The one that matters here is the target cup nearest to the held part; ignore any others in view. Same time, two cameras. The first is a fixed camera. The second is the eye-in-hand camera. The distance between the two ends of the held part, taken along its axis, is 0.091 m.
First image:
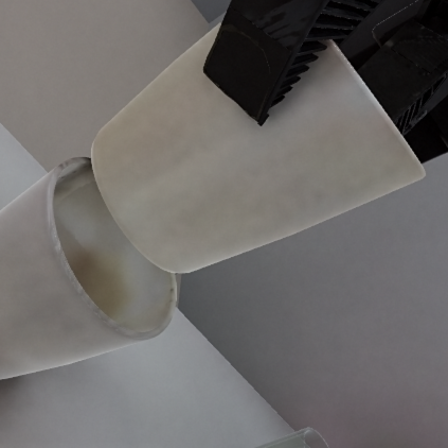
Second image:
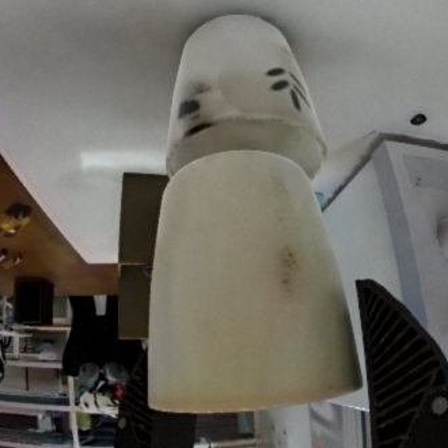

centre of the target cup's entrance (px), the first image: [118, 239]
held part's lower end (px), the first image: [141, 200]
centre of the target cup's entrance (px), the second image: [247, 168]
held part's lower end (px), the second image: [237, 192]
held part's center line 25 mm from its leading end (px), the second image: [241, 241]
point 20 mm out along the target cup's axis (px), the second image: [250, 203]
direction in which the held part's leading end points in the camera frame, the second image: [-0.09, -0.93, 0.35]
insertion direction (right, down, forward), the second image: [-0.08, -0.96, 0.28]
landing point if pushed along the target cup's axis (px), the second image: [234, 160]
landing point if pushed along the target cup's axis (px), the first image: [110, 218]
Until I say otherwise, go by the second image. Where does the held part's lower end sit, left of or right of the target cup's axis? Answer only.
left
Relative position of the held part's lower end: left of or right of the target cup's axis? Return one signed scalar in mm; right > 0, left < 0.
-5.8
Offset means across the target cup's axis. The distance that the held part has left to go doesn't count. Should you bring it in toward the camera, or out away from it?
Out away from it
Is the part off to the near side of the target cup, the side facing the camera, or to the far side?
near
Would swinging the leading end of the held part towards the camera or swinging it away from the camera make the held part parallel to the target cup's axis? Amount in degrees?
4° towards
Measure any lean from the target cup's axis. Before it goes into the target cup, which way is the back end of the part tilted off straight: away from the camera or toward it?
The back end is tilted 4° toward the camera.
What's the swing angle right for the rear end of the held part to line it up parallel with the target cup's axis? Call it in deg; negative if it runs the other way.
-1
